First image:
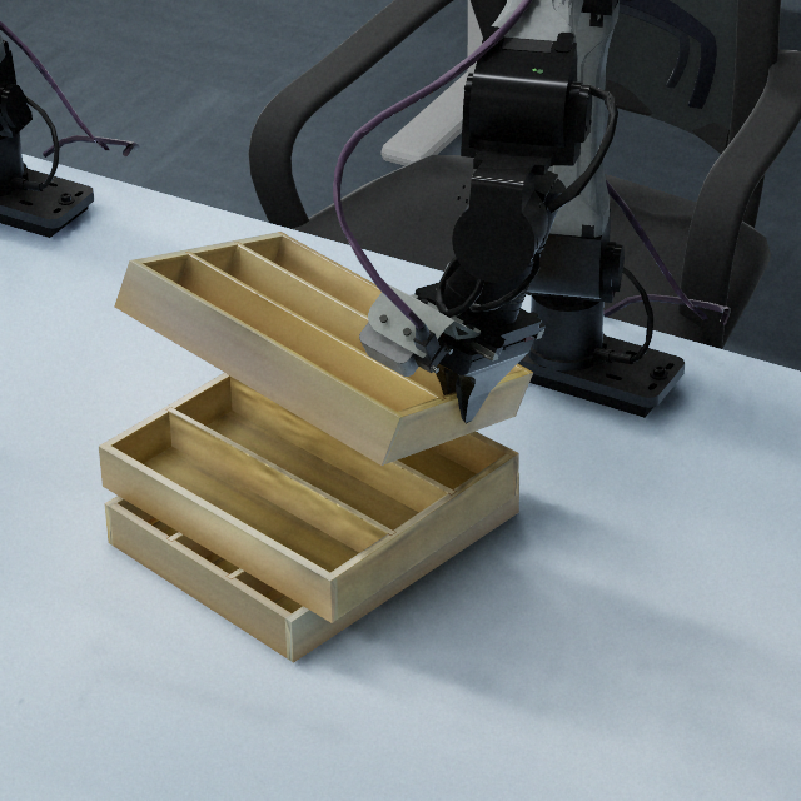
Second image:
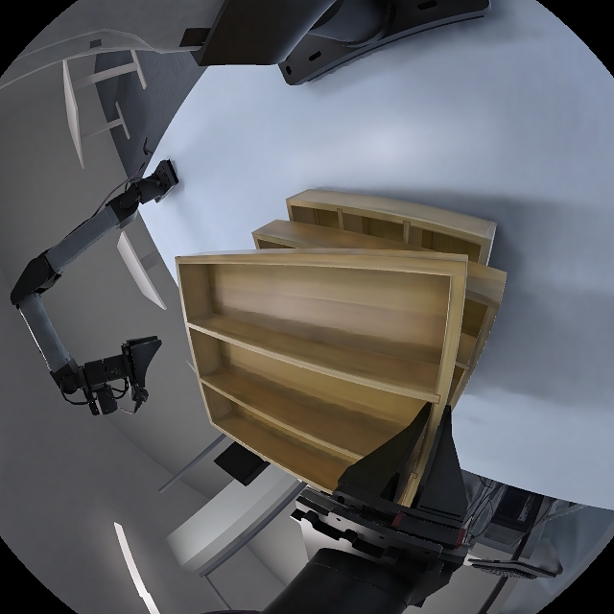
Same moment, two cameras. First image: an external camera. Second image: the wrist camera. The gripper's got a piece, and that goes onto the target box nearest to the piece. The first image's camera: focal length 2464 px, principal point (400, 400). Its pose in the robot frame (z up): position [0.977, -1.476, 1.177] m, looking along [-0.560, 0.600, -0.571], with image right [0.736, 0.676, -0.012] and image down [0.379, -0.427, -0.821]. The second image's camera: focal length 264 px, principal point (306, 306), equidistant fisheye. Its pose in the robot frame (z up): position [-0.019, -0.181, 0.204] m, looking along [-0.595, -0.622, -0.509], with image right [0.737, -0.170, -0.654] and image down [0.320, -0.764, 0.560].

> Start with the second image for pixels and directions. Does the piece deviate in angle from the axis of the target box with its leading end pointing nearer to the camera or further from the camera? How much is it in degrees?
Further, 23°
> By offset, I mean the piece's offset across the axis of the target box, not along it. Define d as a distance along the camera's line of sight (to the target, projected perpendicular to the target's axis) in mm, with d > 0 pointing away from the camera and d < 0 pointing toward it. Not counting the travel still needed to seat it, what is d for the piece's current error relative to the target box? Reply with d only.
-15.7
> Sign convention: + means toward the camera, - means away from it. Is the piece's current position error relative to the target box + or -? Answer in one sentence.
The error is +.
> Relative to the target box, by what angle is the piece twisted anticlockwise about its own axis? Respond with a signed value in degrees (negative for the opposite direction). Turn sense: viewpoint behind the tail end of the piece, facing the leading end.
9
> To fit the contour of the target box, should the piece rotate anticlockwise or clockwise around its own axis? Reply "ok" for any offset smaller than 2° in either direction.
Clockwise
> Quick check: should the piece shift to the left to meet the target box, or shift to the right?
It should shift to the right.
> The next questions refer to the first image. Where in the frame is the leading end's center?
(319, 363)
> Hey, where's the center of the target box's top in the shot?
(307, 449)
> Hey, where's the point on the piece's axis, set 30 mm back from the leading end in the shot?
(332, 328)
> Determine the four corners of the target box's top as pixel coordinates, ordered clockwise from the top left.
(97, 445), (288, 334), (520, 452), (330, 581)
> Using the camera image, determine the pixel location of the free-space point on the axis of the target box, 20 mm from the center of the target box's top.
(307, 428)
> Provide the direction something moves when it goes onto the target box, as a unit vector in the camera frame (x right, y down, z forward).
[0.01, 0.82, 0.57]
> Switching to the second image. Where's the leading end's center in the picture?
(302, 368)
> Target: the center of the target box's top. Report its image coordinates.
(352, 341)
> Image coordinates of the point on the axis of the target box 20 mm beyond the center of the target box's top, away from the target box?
(340, 353)
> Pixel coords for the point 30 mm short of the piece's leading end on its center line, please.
(280, 384)
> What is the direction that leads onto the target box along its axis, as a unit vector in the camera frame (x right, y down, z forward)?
[0.65, -0.56, 0.51]
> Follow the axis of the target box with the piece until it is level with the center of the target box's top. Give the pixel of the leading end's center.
(345, 324)
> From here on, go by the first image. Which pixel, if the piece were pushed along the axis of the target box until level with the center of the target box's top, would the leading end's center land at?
(322, 433)
